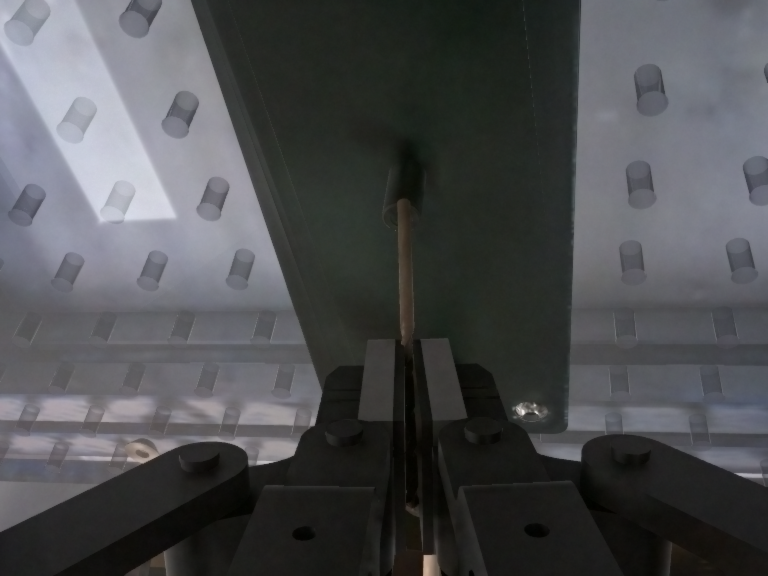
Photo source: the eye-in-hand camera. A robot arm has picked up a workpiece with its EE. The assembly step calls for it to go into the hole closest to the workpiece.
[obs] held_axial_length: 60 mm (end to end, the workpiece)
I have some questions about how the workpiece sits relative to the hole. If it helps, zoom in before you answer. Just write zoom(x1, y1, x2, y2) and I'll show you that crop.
zoom(280, 90, 520, 330)
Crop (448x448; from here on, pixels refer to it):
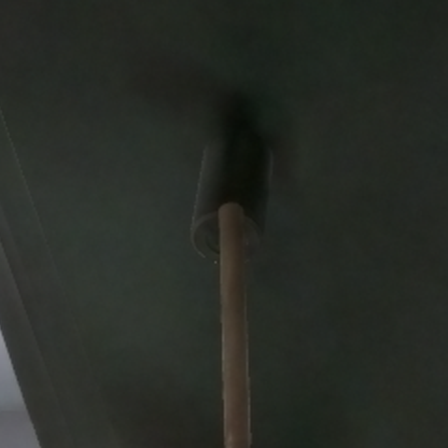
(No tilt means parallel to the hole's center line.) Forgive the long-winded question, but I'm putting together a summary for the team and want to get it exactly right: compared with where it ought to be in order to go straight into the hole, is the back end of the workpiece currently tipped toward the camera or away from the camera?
Away
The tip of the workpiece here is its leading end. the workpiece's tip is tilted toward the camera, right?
yes
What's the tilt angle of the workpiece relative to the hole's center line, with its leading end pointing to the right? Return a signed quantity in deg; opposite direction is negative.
-8.1
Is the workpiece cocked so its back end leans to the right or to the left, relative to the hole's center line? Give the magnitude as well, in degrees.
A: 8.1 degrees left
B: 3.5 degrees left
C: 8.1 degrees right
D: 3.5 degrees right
C
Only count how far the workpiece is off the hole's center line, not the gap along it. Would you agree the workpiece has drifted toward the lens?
Yes
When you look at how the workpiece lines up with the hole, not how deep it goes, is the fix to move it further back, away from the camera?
Yes
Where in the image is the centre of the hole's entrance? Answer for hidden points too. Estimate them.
[226, 240]
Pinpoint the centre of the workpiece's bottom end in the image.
[230, 208]
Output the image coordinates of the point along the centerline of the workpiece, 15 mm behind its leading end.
[234, 331]
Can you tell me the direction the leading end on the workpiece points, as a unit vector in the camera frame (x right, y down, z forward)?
[-0.01, -0.87, 0.48]
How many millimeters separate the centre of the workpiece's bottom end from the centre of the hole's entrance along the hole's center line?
1.7 mm
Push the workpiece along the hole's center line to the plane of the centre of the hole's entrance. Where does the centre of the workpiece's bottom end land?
[232, 197]
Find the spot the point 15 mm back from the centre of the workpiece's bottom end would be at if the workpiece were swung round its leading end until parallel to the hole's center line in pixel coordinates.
[216, 310]
